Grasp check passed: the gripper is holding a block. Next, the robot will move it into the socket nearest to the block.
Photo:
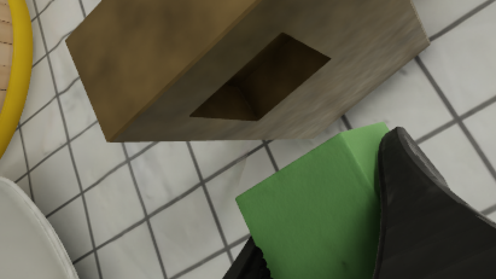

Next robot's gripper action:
Tilt the block's rear end 5° right and 6° towards the camera, pivoting on its leading end. Roll it 6° clockwise, as seen from its rear end. Then guide it straight in.
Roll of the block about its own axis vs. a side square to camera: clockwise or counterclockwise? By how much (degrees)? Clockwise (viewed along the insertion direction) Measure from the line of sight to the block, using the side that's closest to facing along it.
27° counterclockwise
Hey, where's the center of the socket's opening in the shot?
[268, 84]
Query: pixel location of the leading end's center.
[316, 155]
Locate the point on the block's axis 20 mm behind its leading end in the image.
[353, 225]
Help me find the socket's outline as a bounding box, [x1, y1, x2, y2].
[188, 31, 331, 121]
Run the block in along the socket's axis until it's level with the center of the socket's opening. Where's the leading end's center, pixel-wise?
[268, 83]
